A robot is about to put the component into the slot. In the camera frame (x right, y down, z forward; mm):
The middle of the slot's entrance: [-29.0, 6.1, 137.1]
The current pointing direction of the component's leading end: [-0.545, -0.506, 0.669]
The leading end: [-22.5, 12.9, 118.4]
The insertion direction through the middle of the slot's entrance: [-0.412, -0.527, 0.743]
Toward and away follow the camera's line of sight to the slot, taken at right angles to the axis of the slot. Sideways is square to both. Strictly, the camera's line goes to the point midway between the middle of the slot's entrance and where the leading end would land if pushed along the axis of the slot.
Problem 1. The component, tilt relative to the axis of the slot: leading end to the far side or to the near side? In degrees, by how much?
near side, 3°
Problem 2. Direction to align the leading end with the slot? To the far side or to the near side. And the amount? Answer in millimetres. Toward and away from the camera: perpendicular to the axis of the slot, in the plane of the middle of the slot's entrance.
far side, 6 mm
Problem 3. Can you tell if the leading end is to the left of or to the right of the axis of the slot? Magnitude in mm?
left, 1 mm
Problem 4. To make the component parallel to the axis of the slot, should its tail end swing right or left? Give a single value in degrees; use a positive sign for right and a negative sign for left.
-8
